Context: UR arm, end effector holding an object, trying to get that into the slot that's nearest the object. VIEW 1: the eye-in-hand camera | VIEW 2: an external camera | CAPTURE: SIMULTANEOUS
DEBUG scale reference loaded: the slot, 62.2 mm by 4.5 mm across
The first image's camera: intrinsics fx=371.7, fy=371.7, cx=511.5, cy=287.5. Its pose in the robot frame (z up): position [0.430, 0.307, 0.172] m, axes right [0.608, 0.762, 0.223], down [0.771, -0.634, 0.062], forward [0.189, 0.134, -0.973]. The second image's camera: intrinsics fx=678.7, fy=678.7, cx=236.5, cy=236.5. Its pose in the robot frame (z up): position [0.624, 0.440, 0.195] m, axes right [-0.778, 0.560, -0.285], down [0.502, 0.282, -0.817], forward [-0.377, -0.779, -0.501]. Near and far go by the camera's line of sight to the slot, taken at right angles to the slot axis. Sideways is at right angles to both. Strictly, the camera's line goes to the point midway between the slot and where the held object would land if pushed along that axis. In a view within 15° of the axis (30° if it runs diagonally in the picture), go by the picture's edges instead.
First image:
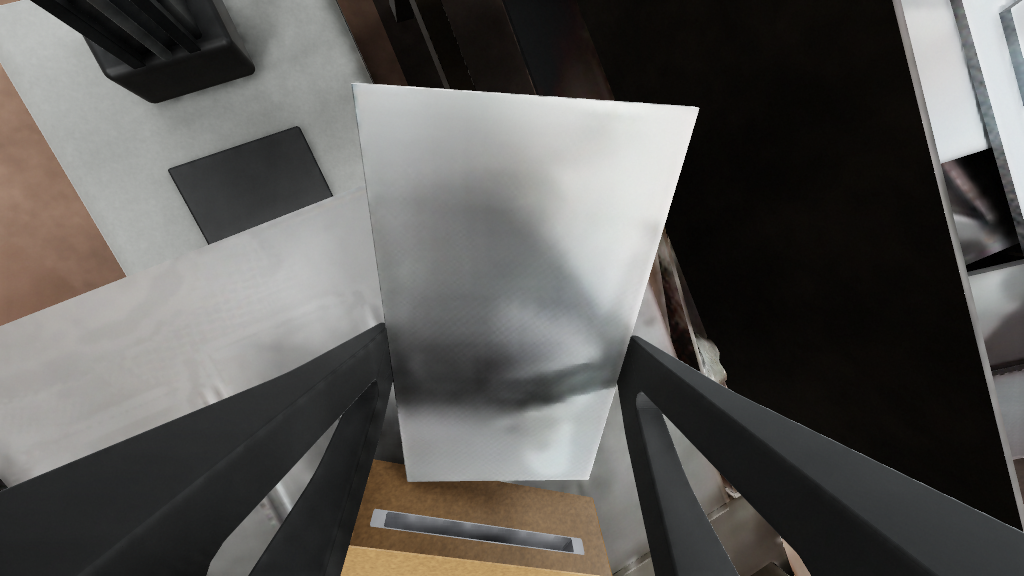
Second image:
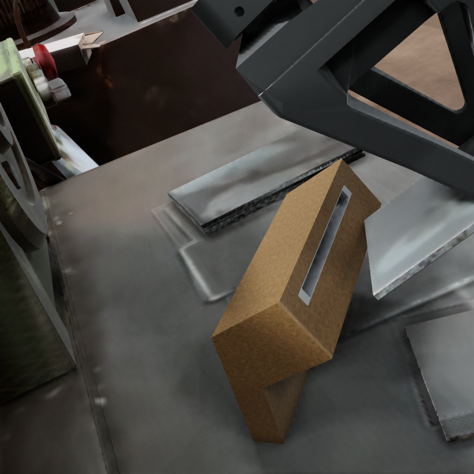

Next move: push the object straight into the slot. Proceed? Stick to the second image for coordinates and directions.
No. Swing the object's rear end 8° toward the bottom of the picture and 15° toward the viewer, pivoting on its leading end. Move the object 0.0127 m toward the top of the picture and 0.0037 m toward the viewer. Then slide it straight in.
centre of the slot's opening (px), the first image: x=484, y=532
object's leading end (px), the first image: x=499, y=476
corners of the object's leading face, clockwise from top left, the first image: x=409, y=473, x=586, y=471, x=588, y=479, x=407, y=481
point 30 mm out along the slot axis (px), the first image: x=519, y=477
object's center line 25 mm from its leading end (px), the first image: x=503, y=427
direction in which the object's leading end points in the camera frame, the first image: [-0.07, 0.85, 0.52]
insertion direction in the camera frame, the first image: [-0.36, 0.82, 0.45]
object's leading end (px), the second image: x=370, y=255
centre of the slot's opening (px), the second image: x=327, y=238
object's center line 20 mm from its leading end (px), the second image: x=416, y=222
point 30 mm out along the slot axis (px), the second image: x=394, y=201
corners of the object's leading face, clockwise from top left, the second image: x=364, y=220, x=368, y=225, x=378, y=300, x=373, y=294
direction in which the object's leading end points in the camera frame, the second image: [-0.71, 0.60, 0.37]
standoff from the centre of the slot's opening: 0.0098 m
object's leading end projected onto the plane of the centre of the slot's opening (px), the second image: x=349, y=266
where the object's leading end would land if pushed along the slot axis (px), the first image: x=489, y=493
